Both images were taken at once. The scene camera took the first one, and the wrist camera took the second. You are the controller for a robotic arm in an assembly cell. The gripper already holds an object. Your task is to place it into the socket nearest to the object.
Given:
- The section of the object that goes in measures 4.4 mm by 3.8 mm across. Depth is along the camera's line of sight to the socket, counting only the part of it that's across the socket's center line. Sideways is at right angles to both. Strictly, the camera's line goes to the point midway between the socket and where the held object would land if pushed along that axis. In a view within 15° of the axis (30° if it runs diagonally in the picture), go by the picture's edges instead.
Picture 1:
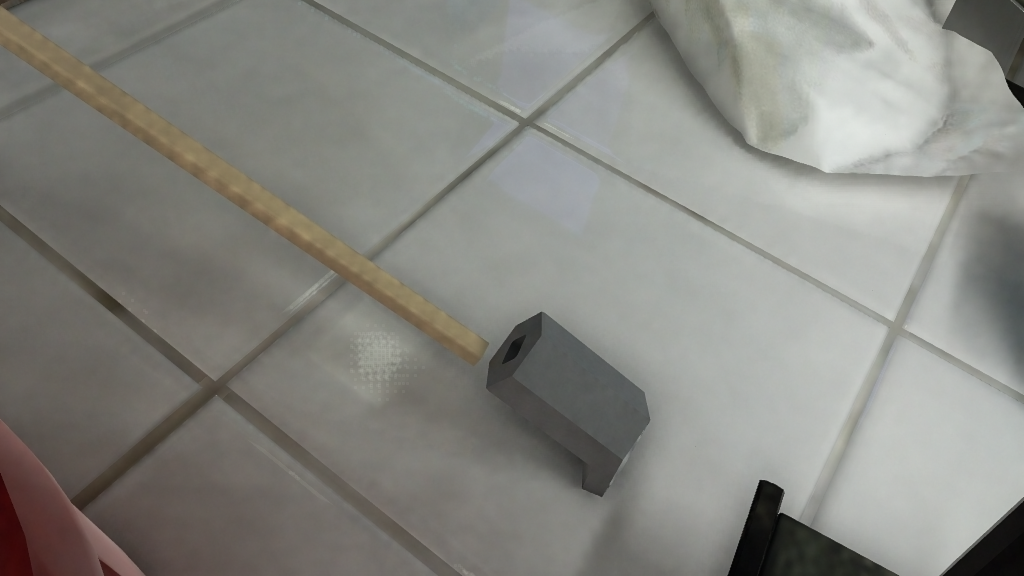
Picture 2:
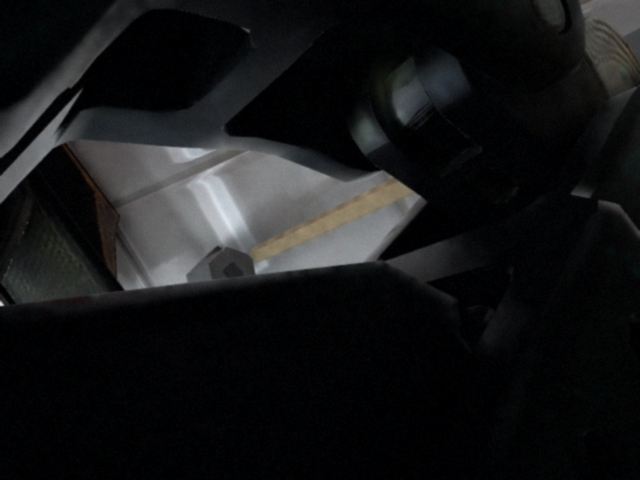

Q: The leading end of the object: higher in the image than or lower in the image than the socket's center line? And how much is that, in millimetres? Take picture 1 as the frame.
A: Lower, 4.3 mm
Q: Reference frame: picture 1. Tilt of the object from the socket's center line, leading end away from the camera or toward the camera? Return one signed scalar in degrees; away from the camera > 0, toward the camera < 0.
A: -9
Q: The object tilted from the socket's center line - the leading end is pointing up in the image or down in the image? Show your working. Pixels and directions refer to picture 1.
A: Leading end at [481, 354]
50 mm back along its center line: [252, 197]
If it were straight, that would be at [253, 183]
The difference has a component of 13.5 px down in the image
At about 5.82 px/mm, that's 13.5 / 5.82 = 2.3 mm
Its tail end leans asin(2.3 / 50) = 3° that way, so its leading end points up in the image
=> Up
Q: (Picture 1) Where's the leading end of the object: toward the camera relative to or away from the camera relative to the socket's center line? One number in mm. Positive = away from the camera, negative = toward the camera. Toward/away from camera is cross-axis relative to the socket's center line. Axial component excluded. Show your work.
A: Picture 1: leading end at [481, 354], socket at [514, 349]
Picture 2: leading end at [256, 254], socket at [233, 272]
Let g be the gap along the axis, d the offset away from picture 1's camera, and s the offset downward in picture 1
s ≈ 4.3 mm
In picture 1 it looks 4.2 mm out along the axis: 0.95 g + 0.32 d - 0.01 s = 4.2
In picture 2 it looks 8.9 mm out along the axis: 0.35 g + 0.91 d + 0.22 s = 8.9
Solving: g = 1.7 mm, d = 8.1 mm
=> +8.1
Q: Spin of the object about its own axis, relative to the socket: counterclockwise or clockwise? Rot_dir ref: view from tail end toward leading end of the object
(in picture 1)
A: Counterclockwise
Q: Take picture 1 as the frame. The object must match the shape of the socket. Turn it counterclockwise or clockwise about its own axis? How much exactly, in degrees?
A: Clockwise, 9 deg
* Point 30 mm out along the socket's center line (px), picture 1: [378, 244]
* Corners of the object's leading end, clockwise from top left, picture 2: [254, 246], [264, 255], [258, 263], [248, 254]
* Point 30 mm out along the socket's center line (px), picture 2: [269, 256]
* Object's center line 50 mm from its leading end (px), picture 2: [351, 209]
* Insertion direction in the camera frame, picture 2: [-0.45, 0.19, 0.87]
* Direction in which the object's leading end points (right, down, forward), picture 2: [-0.57, 0.25, 0.78]
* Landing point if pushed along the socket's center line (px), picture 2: [254, 255]
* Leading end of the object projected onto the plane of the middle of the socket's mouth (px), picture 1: [488, 360]
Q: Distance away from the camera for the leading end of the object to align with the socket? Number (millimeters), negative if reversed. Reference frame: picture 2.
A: -8.9
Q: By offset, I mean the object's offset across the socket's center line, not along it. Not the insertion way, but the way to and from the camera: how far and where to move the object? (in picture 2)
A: 8.9 mm closer to the camera
